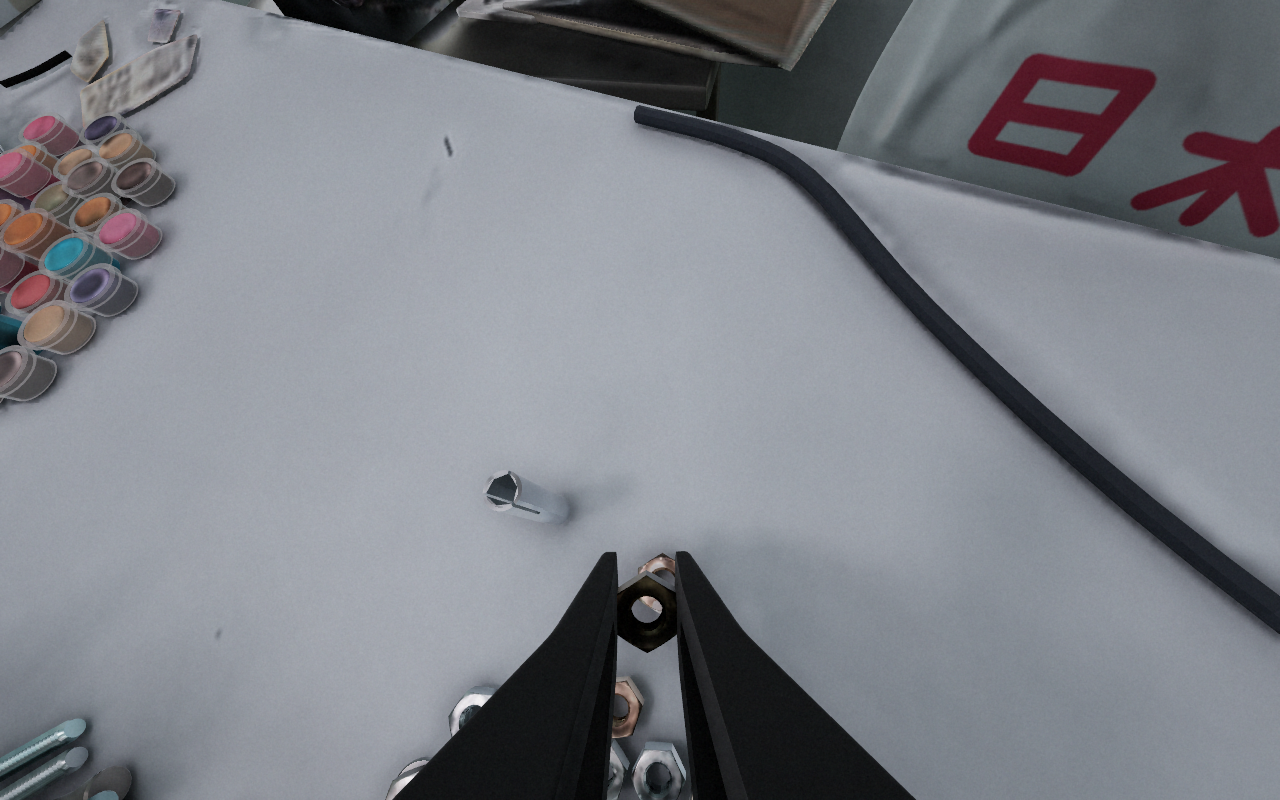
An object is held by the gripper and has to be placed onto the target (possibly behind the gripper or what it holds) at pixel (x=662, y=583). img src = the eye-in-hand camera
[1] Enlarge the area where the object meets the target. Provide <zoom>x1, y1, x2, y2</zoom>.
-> <zoom>550, 480, 730, 660</zoom>
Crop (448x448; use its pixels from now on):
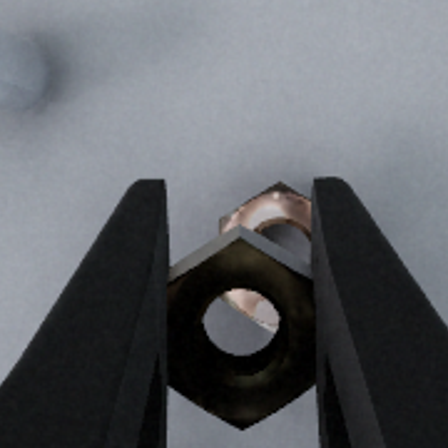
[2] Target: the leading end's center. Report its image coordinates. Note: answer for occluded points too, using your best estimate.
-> (240, 311)
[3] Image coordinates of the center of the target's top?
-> (281, 258)
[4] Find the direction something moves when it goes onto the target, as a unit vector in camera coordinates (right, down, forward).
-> [0.11, 0.35, 0.93]
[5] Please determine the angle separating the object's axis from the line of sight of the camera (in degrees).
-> 15.7°
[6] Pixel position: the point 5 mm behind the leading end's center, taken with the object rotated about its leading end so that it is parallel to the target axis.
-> (235, 316)
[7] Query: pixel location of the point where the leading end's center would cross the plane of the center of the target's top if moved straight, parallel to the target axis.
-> (263, 290)
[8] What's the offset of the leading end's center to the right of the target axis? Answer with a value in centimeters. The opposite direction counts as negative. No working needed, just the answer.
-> -0.23
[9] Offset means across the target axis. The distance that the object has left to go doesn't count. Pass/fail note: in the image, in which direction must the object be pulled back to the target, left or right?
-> Right
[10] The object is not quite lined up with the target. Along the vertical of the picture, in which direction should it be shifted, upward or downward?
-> Upward
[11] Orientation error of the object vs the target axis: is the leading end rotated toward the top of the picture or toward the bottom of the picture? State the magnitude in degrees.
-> Up, 10.7°
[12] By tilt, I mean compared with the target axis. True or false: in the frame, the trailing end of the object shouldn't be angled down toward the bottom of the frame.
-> True
